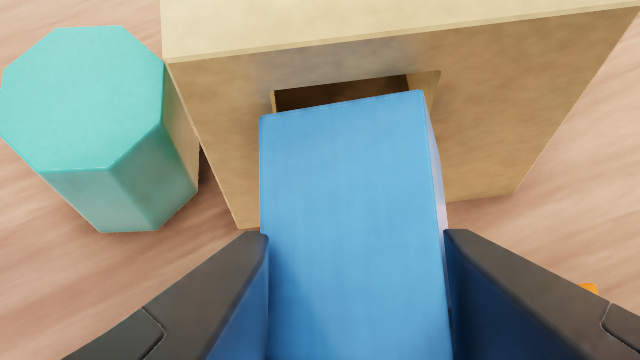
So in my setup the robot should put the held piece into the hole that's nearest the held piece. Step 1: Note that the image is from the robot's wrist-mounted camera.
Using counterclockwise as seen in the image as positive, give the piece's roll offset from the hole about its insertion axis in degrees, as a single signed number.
14
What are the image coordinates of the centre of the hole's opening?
(353, 122)
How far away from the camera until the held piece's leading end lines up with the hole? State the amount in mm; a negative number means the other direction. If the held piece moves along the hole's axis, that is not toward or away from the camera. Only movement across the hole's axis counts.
-0.6
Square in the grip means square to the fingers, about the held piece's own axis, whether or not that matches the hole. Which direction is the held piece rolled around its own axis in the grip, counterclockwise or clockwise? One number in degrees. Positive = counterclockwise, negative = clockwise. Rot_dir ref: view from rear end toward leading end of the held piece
16
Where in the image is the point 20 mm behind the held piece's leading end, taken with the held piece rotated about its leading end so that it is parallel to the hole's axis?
(373, 238)
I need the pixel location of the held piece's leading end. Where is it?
(355, 135)
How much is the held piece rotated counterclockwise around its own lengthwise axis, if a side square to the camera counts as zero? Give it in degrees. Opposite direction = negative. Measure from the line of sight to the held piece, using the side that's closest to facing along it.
10
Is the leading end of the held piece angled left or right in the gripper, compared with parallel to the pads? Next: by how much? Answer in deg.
left, 2 degrees
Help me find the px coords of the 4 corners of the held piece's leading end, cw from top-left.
(257, 113), (422, 86), (439, 154), (305, 173)
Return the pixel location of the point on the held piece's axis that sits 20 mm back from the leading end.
(363, 240)
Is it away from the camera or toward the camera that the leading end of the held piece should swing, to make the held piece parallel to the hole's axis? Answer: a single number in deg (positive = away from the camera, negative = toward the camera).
1
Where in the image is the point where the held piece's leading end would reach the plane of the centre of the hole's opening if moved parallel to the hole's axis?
(353, 123)
